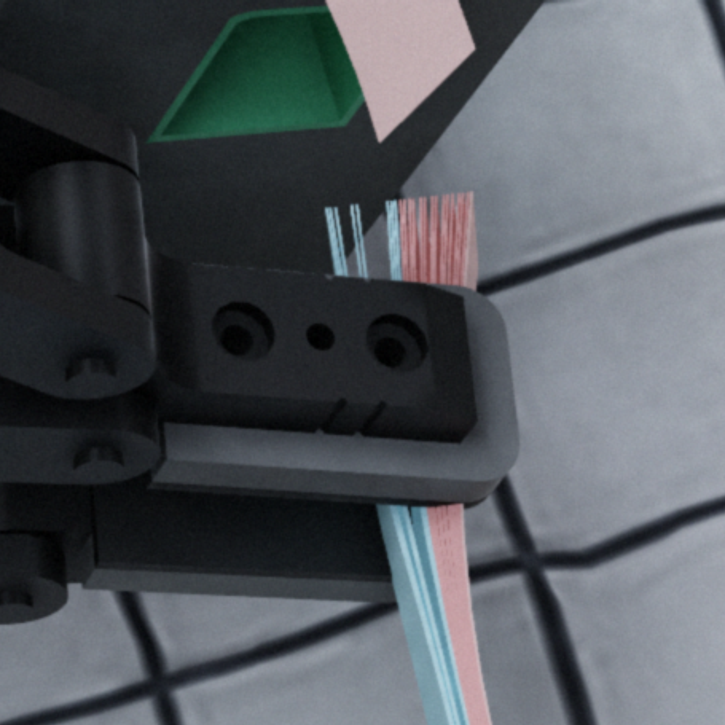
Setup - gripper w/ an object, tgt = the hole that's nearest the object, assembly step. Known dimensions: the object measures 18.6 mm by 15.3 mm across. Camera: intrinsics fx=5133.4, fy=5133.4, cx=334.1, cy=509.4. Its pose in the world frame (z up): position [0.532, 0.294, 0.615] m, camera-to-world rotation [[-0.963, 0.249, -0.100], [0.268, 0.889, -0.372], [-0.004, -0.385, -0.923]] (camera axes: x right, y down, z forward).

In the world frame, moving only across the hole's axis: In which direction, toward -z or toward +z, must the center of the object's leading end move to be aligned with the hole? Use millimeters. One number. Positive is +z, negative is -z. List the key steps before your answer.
Move to the right ≈ -6.1 mm, along [-0.99, 0.00, 0.13]
Move away from the viewer ≈ -3.8 mm, along [-0.13, 0.00, -0.99]
z: -6.1 × 0.13 + -3.8 × -0.99 = 3.0 mm
=> +3.0
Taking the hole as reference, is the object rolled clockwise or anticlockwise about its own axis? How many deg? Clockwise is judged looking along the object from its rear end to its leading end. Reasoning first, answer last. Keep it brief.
Across its leading end, its midline runs from (330, 243) to (475, 224)
Matched to the hole, that would run from (335, 228) to (469, 240)
So it's rolled about 26° anticlockwise
=> 26° anticlockwise
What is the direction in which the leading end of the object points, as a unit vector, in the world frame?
[-0.16, -0.99, -0.03]
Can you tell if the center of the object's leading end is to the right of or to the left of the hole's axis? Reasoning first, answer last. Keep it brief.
Leading end at (402, 234), hole at (291, 72)
Gap along the axis ≈ 20.0 mm
Pushed straight in, it lands at (351, 70)
Its miss has a component of 58.1 px to the right
Scale that way ≈ 9.45 px/mm
Offset = 58.1 / 9.45 = 6.1 mm
=> right
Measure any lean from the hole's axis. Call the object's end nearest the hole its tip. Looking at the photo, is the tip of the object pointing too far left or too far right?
It's pointing too far right.
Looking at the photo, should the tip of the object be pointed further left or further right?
It should be pointed further left.
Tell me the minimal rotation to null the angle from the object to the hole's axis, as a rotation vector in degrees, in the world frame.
[-2, 0, 9]
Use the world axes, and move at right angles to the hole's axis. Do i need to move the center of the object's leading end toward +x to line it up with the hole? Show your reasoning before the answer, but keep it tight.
Move to the right ≈ -6.1 mm, along [-0.99, 0.00, 0.13]
Move away from the viewer ≈ -3.8 mm, along [-0.13, 0.00, -0.99]
x: -6.1 × -0.99 + -3.8 × -0.13 = 6.5 mm
=> yes
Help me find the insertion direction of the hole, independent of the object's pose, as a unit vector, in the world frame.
[0.00, -1.00, 0.00]
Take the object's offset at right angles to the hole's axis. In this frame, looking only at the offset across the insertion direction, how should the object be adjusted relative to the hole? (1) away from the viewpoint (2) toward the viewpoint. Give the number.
2
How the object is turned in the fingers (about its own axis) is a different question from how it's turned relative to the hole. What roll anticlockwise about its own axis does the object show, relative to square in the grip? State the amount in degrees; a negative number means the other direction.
+22
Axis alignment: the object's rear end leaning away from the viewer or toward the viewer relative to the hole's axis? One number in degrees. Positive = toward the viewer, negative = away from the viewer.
+3
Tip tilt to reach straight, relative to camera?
3° toward the camera.
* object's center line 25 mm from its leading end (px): (432, 449)
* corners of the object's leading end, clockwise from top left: (324, 204), (472, 185), (478, 262), (335, 281)
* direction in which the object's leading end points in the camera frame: [-0.11, -0.91, 0.41]
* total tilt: 9°
